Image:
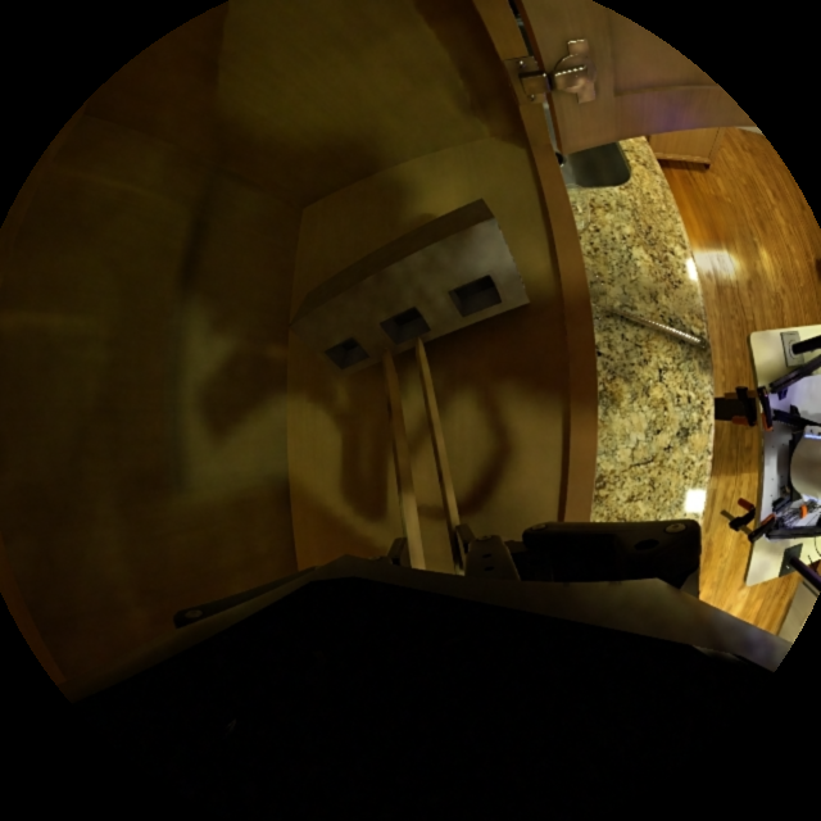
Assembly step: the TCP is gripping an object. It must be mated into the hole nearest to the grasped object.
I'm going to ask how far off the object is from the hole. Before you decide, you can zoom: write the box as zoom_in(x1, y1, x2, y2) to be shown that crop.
zoom_in(270, 270, 500, 500)
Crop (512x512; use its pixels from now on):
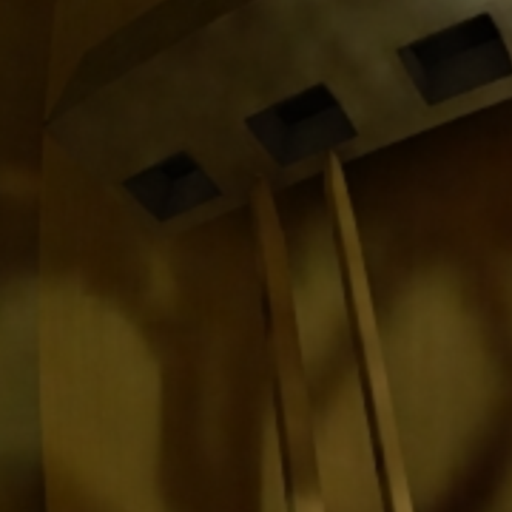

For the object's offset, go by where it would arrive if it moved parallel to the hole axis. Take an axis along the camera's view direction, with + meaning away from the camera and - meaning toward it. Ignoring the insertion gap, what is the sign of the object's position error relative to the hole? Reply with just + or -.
+

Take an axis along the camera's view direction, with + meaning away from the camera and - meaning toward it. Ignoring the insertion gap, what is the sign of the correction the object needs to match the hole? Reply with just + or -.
-

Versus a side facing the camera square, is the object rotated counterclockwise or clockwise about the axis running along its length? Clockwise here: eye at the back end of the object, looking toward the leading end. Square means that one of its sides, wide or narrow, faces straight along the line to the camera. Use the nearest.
counterclockwise

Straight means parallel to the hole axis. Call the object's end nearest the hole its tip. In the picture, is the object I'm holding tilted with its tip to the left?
Yes

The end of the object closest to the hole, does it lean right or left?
It leans left.

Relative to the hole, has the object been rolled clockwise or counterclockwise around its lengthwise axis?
clockwise

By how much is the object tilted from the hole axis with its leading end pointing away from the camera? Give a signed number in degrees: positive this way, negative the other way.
-9
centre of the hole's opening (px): [301, 127]
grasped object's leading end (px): [295, 167]
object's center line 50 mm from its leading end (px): [321, 321]
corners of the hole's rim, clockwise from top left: [241, 120], [323, 81], [360, 135], [280, 168]
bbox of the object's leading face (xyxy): [252, 146, 339, 187]
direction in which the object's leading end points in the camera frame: [-0.14, -0.88, 0.45]
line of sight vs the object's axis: 51°
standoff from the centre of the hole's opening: 2.1 mm
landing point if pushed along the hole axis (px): [296, 162]
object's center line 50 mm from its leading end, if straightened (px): [281, 303]
